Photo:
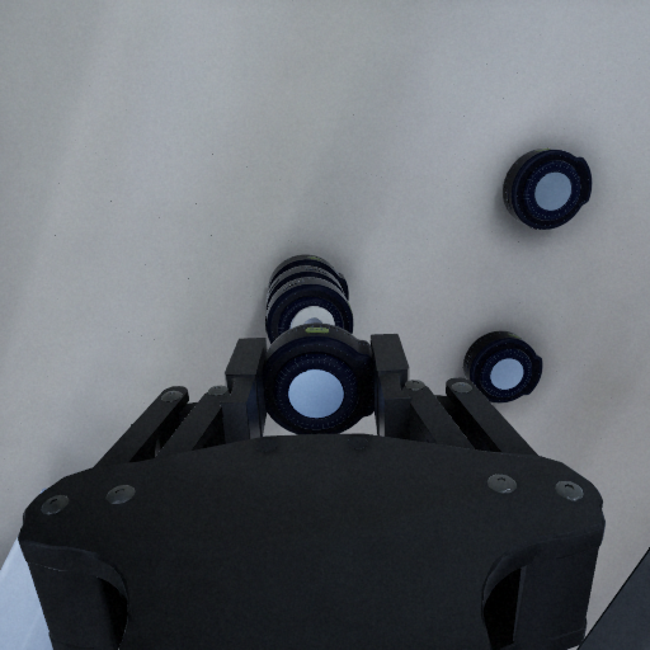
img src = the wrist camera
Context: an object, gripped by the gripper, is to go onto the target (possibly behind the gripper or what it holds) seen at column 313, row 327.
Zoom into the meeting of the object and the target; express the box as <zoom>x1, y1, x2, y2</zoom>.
<zoom>220, 280, 390, 450</zoom>
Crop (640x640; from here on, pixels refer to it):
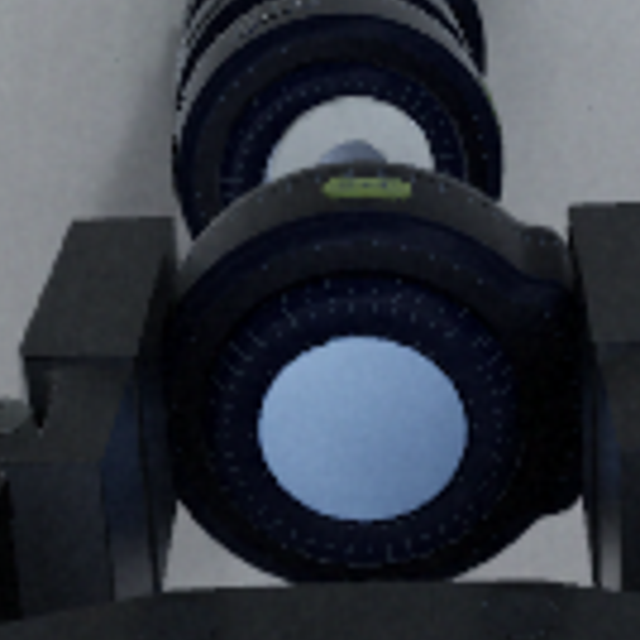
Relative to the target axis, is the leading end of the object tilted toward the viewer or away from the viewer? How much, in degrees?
Toward, 2°
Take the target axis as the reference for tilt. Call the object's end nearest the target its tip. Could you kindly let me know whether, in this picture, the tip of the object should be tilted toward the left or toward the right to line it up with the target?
The tip should be tilted toward the left.
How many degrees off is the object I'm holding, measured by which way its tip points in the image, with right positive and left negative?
6°
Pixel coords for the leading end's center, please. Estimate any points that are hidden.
(379, 346)
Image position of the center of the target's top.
(353, 179)
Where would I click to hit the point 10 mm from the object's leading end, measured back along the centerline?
(377, 414)
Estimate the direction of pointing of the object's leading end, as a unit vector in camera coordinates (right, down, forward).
[0.01, -0.39, 0.92]
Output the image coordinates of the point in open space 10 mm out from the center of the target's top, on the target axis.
(362, 220)
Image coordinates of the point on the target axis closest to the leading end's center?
(390, 347)
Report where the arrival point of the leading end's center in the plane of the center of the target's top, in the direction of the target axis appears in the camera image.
(344, 177)
